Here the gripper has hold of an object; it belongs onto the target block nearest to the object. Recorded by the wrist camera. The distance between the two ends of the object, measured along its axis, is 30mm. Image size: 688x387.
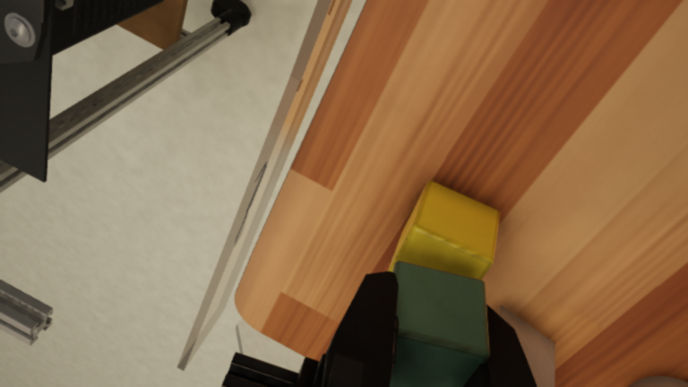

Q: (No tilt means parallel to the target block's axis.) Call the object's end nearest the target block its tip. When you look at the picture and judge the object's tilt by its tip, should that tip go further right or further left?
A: The tip should go further right.
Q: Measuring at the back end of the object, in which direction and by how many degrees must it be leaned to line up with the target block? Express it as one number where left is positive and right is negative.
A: +8.0°
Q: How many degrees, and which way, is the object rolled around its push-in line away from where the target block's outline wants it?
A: 8.2° counterclockwise.
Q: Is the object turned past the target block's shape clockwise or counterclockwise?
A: counterclockwise
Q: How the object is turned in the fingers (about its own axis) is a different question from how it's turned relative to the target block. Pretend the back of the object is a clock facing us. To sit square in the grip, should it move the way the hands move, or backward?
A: It should move the way the hands move, 7.6°.
